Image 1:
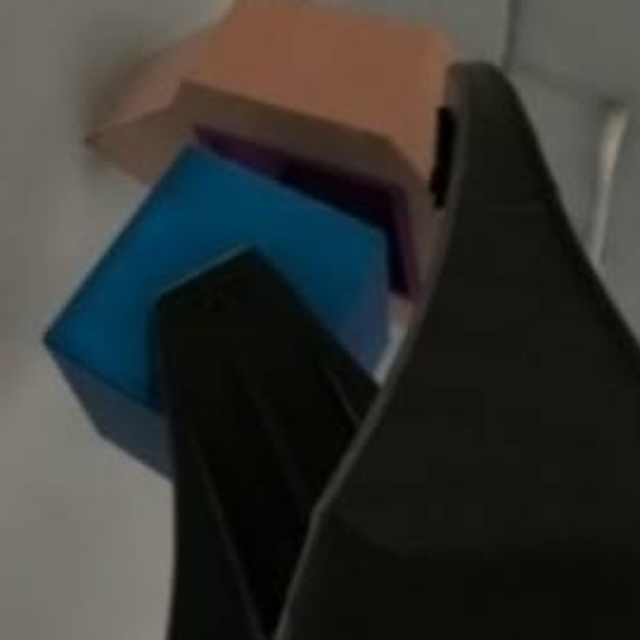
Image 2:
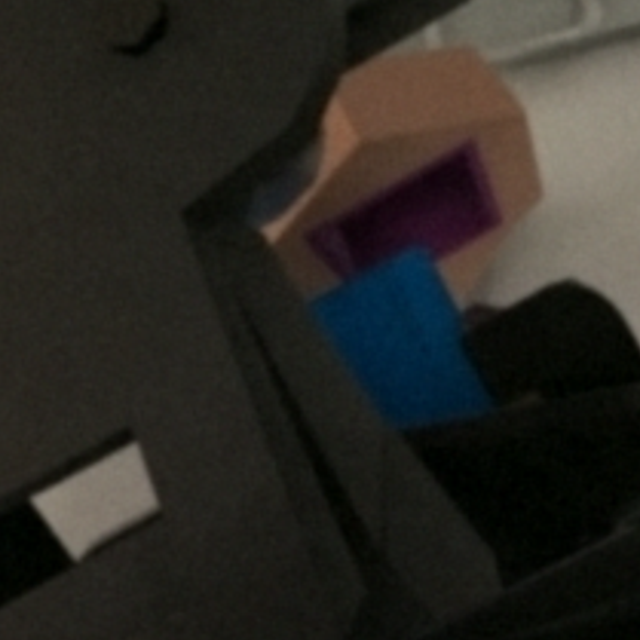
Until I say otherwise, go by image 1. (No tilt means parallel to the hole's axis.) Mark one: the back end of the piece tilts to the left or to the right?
left
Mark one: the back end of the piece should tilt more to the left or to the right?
right
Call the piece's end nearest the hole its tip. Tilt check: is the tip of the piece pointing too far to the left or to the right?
right
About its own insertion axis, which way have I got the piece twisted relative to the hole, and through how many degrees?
Clockwise, through 5 degrees.
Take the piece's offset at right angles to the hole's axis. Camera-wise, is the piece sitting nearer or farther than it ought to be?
nearer
